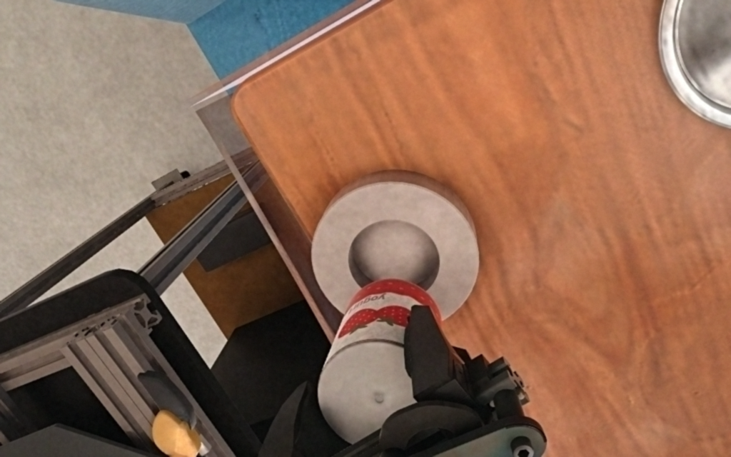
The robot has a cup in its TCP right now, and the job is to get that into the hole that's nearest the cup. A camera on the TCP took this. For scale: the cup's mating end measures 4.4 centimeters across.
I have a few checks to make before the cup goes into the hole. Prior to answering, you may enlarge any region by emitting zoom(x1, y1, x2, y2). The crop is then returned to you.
zoom(240, 87, 610, 457)
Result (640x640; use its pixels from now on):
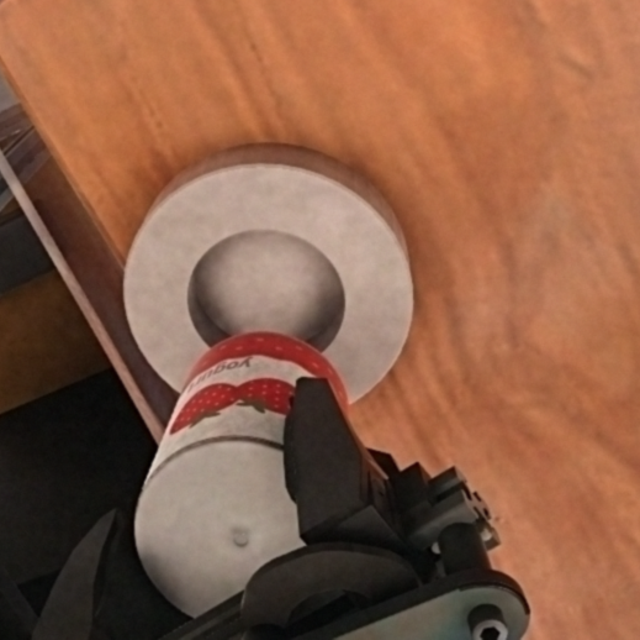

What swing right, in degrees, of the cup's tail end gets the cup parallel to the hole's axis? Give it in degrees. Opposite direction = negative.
1

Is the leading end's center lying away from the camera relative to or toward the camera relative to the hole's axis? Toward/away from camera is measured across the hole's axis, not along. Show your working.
Leading end at (265, 408), hole at (265, 302)
Gap along the axis ≈ 31.2 mm
Pushed straight in, it lands at (273, 348)
Its miss has a component of 44.2 px away from the camera
Scale that way ≈ 3.05 px/mm
Offset = 44.2 / 3.05 = 14.5 mm
Final answer: away

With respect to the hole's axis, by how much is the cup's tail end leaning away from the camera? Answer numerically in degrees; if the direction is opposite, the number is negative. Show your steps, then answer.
Leading end at (265, 408)
50 mm back along its center line: (245, 512)
If it were straight, that would be at (246, 538)
The difference has a component of 23.9 px toward the camera
At about 3.73 px/mm, that's 23.9 / 3.73 = 6.4 mm
Its tail end leans asin(6.4 / 50) = 7° that way, so its leading end points away from the camera
Final answer: -7

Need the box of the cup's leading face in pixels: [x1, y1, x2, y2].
[184, 331, 348, 482]

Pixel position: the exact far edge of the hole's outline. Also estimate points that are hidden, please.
(255, 369)

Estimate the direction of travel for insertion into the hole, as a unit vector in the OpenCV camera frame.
[0.13, -0.40, 0.91]

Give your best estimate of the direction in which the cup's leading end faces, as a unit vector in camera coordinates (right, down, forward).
[0.13, -0.28, 0.95]

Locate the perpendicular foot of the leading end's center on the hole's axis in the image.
(255, 358)
